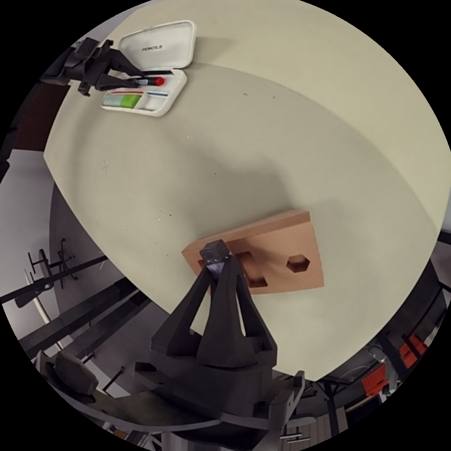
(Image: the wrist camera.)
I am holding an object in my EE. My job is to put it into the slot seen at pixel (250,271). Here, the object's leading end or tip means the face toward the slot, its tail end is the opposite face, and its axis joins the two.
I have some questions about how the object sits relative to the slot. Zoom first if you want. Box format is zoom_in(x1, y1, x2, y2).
zoom_in(170, 160, 310, 300)
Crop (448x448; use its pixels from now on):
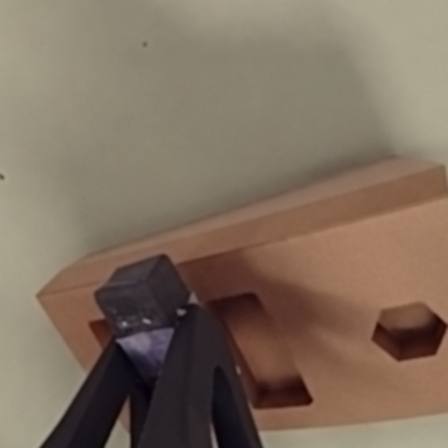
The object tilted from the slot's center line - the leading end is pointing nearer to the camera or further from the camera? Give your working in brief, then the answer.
Leading end at (180, 322)
10 mm back along its center line: (167, 348)
If it were straight, that would be at (163, 348)
The difference has a component of 1.6 px nearer to the camera
At about 2.71 px/mm, that's 1.6 / 2.71 = 0.6 mm
Its tail end leans asin(0.6 / 10) = 3° that way, so its leading end points further from the camera
Answer: further
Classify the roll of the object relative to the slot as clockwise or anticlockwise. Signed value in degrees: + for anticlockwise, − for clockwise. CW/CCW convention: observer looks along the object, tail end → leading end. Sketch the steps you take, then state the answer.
Across its leading end, its midline runs from (142, 256) to (213, 380)
Matched to the slot, that would run from (142, 257) to (213, 380)
So it's rolled about 0°
Answer: 0
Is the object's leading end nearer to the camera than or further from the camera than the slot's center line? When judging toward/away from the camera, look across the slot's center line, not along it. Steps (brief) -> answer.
Leading end at (180, 322), slot at (258, 356)
Gap along the axis ≈ 14.6 mm
Pushed straight in, it lands at (200, 290)
Its miss has a component of 33.6 px nearer to the camera
Scale that way ≈ 2.57 px/mm
Offset = 33.6 / 2.57 = 13.1 mm
Answer: nearer
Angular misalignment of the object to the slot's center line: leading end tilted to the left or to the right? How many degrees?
left, 5°
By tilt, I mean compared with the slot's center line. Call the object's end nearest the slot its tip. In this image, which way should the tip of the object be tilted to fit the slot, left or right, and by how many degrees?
Right, 5 degrees
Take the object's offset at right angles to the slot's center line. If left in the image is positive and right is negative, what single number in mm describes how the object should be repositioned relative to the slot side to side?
-22.9 mm
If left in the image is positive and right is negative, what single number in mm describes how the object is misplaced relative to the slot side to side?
+22.9 mm
